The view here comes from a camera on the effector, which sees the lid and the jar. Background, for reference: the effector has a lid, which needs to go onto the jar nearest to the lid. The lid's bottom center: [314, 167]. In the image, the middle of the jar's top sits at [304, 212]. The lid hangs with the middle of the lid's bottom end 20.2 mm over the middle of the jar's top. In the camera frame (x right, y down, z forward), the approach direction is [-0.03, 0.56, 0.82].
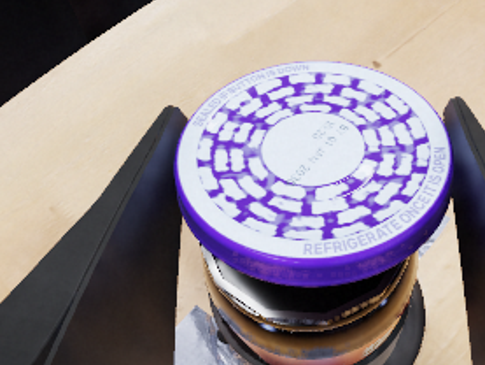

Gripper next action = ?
Swing the lid's top 16.1° towards the camera, pivoting on its bottom. Move the lid 3.8 mm left and 3.0 mm towards the camera. Then push it straight on.

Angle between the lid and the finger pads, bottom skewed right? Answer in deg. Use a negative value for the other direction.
-1.4
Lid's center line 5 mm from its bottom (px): [313, 153]
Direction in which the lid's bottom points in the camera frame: [-0.02, 0.77, 0.64]
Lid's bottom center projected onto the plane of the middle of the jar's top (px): [316, 200]
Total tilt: 16.1°
